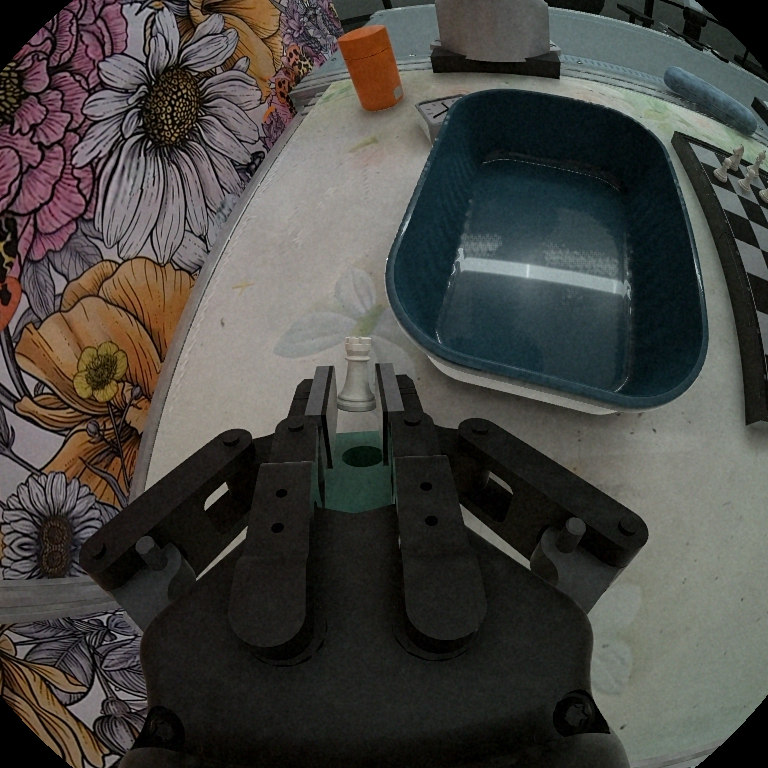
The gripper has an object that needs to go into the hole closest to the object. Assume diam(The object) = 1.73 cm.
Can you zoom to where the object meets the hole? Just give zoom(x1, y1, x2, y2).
zoom(250, 340, 440, 530)
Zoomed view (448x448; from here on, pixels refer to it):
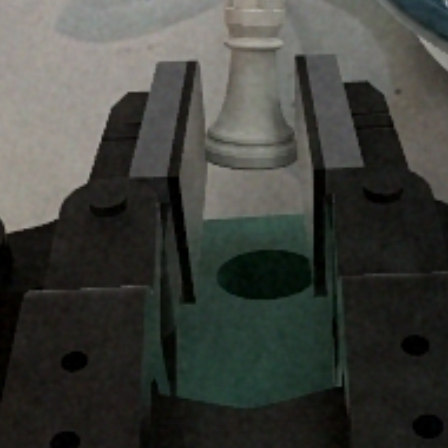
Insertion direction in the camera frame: [0.03, 0.95, 0.31]
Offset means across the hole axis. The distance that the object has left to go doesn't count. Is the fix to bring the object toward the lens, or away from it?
Toward the lens, 2 mm.
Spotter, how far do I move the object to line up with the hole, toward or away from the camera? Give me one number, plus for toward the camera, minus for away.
+2 mm
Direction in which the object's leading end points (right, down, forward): [-0.05, 0.98, 0.21]
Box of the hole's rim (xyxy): [216, 249, 317, 300]
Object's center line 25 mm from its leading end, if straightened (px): (242, 19)
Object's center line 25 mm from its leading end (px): (254, 16)
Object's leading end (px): (250, 158)
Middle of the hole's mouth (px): (266, 273)
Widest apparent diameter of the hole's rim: 101 px
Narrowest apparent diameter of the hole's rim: 50 px
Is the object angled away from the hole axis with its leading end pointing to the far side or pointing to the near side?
Near side
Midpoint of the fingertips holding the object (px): (249, 127)
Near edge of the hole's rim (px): (268, 299)
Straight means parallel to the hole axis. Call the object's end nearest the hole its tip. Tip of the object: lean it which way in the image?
Right
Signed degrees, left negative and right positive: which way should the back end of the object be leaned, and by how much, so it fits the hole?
-5°
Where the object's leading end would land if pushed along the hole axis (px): (257, 267)
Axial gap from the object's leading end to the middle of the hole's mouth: 22 mm
